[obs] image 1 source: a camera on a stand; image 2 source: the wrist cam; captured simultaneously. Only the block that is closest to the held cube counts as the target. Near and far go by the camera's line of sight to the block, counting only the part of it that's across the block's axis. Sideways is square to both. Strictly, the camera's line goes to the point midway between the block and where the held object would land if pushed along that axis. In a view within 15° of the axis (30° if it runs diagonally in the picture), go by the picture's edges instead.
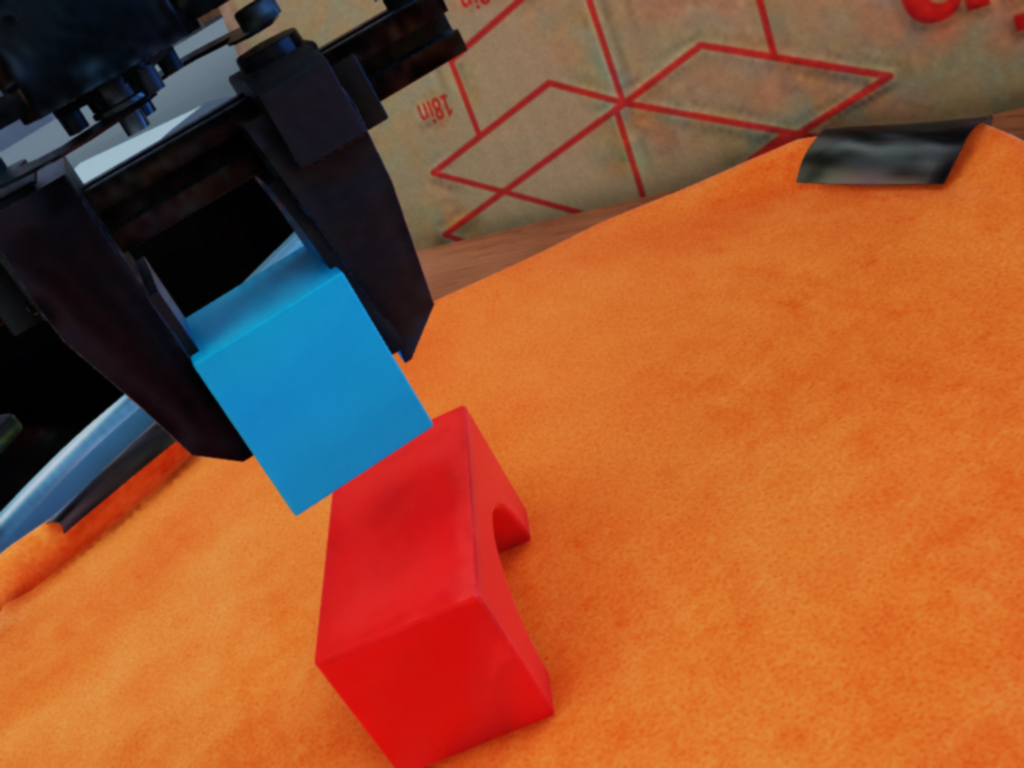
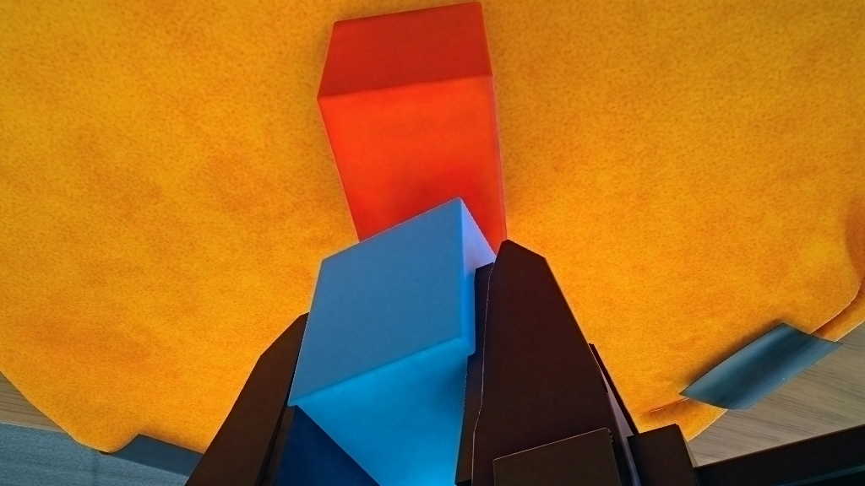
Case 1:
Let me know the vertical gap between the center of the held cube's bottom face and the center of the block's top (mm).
17.7 mm

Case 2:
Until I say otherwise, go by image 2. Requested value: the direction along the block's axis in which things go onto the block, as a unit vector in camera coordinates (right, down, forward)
[-0.01, -0.68, 0.73]

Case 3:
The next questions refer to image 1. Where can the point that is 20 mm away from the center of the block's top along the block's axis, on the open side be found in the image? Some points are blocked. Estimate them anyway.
(340, 433)

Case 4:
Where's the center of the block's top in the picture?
(396, 518)

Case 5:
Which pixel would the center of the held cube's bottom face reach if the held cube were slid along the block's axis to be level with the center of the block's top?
(396, 518)

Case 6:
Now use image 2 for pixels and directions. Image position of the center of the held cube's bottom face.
(430, 290)

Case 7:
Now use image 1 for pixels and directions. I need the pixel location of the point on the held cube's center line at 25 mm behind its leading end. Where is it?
(269, 321)

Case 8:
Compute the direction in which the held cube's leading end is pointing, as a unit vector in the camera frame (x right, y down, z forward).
[0.45, 0.81, 0.39]

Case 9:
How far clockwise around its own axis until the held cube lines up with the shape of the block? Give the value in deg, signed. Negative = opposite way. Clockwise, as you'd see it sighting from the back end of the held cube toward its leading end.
20

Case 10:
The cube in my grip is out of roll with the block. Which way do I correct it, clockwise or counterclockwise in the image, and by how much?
Clockwise, by 20°.

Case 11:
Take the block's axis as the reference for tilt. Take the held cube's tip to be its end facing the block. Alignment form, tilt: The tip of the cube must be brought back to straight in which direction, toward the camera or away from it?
The tip must be brought back 5° away from the camera.

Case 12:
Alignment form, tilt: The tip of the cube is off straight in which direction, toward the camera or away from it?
The tip is off straight by 5° toward the camera.

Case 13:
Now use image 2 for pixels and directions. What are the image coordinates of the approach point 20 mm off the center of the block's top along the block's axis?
(430, 300)

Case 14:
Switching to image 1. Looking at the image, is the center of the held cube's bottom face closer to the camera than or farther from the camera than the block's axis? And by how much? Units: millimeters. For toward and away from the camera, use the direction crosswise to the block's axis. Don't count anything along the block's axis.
0.0 mm

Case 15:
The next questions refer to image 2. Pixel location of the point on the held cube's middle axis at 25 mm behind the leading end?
(427, 411)

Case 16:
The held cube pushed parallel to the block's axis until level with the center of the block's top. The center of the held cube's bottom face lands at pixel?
(429, 222)

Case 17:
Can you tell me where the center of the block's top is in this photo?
(429, 222)

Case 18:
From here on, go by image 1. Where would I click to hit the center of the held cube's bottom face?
(347, 443)

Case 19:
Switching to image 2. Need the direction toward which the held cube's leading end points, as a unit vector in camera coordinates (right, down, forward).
[0.02, -0.62, 0.79]

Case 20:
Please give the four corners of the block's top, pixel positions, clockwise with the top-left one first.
(314, 98), (494, 74), (514, 313), (383, 327)

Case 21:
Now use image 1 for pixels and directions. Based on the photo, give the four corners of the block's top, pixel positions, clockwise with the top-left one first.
(334, 461), (465, 402), (477, 593), (311, 663)

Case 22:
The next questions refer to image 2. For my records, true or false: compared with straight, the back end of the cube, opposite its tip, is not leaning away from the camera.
True

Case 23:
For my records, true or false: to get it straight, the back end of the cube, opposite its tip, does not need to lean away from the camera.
False
